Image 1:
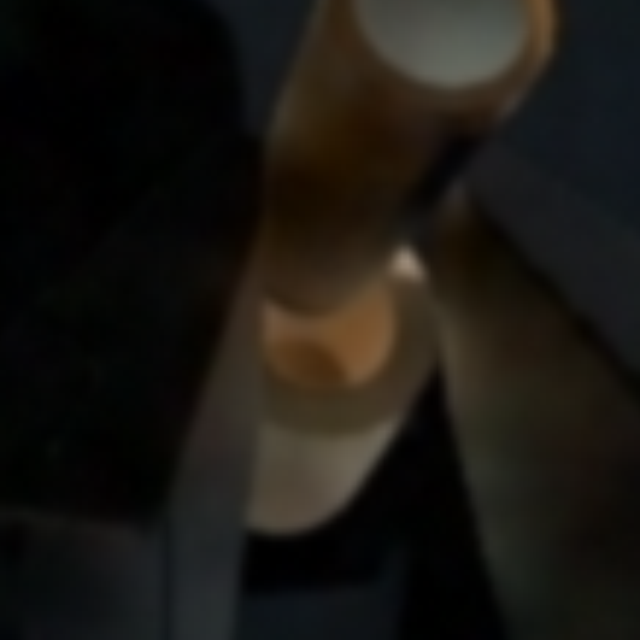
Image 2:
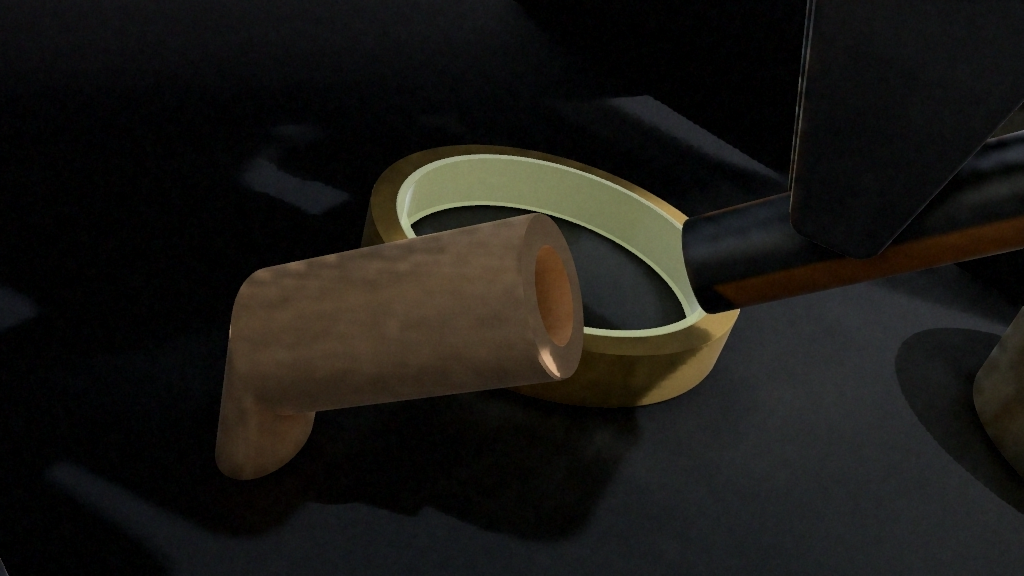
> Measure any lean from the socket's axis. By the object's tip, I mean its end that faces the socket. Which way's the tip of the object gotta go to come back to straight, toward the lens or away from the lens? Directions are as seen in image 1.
Toward

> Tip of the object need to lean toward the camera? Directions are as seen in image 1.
Yes

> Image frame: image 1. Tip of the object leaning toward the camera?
No

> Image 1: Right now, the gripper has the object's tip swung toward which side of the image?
Left

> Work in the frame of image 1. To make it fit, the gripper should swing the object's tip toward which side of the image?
Right

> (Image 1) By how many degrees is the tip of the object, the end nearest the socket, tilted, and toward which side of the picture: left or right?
4° to the left

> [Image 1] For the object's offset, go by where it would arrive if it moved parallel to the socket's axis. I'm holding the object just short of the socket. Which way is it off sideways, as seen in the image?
Left.
